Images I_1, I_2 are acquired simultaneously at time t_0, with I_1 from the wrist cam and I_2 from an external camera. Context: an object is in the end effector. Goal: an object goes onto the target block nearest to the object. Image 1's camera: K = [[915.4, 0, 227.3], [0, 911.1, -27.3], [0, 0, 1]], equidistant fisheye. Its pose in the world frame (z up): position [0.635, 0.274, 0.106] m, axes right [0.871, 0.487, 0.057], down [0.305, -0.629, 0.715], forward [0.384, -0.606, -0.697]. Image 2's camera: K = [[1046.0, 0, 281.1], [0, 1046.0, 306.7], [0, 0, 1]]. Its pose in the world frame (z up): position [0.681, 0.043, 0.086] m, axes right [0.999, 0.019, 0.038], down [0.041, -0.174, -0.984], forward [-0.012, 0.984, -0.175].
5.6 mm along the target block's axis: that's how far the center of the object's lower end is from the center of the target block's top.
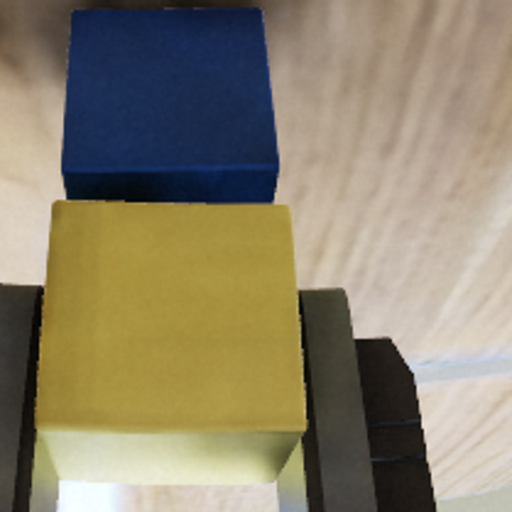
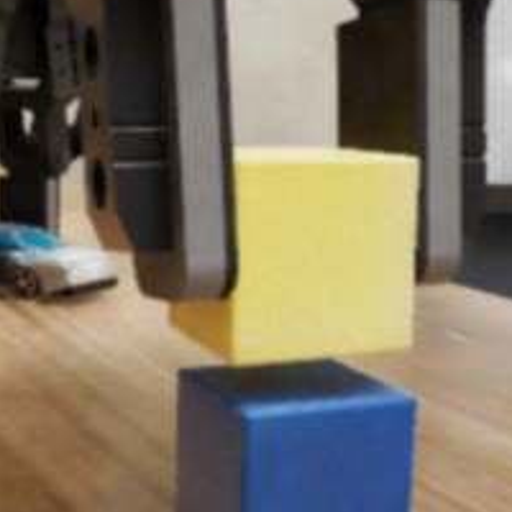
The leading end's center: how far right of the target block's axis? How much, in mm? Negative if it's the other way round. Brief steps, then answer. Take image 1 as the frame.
Leading end at (169, 253), target block at (171, 222)
Gap along the axis ≈ 5.6 mm
Pushed straight on, it lands at (168, 213)
Its miss has a component of 2.5 px left
Scale that way ≈ 8.11 px/mm
Offset = 2.5 / 8.11 = 0.3 mm
Answer: -0.3

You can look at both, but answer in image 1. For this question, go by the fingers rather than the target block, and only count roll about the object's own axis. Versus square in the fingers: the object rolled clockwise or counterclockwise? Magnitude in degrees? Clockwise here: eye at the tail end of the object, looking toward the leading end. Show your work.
Across its leading end, its midline runs from (60, 249) to (277, 254)
Square in the fingers, that would run from (60, 250) to (277, 253)
So it's rolled about 1° clockwise
Answer: 1° clockwise

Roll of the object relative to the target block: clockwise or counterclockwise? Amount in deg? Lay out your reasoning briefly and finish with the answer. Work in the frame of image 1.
Across its leading end, its midline runs from (60, 249) to (277, 254)
Matched to the target block, that would run from (61, 251) to (277, 253)
So it's rolled about 1° clockwise
Answer: 1° clockwise

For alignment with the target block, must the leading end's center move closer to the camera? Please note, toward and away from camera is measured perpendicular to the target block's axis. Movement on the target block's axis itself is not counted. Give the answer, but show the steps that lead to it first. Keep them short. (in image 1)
Image 1: leading end at (169, 253), target block at (171, 222)
Image 2: leading end at (284, 338), target block at (293, 381)
Let g be the gap along the axis, d the offset away from image 1's camera, and s the offset to the right in image 1
s ≈ -0.3 mm
In image 1 it looks 3.7 mm out along the axis: 0.88 g + 0.48 d = 3.7
In image 2 it looks 6.0 mm out along the axis: 0.97 g - 0.22 d + 0.11 s = 6.0
Solving: g = 5.6 mm, d = -2.6 mm
Answer: no

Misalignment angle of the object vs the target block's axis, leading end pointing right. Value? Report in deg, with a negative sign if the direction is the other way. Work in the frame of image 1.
2

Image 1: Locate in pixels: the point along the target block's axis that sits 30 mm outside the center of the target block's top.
(178, 455)

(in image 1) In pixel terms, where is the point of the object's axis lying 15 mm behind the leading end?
(169, 370)

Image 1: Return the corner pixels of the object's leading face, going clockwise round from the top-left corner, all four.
(51, 197), (291, 202), (265, 296), (68, 292)

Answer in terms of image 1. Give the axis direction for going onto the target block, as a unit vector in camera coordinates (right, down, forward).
[-0.06, -0.72, 0.70]

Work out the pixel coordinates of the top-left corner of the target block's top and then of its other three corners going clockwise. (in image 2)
(175, 367), (331, 356), (421, 397), (245, 413)

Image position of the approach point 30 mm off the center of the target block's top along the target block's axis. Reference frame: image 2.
(302, 163)

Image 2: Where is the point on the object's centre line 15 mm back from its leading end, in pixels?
(286, 231)

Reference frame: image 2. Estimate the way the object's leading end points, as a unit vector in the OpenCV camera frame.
[-0.02, 0.98, 0.20]

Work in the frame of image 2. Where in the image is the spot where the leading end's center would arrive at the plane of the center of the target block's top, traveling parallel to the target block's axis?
(283, 377)
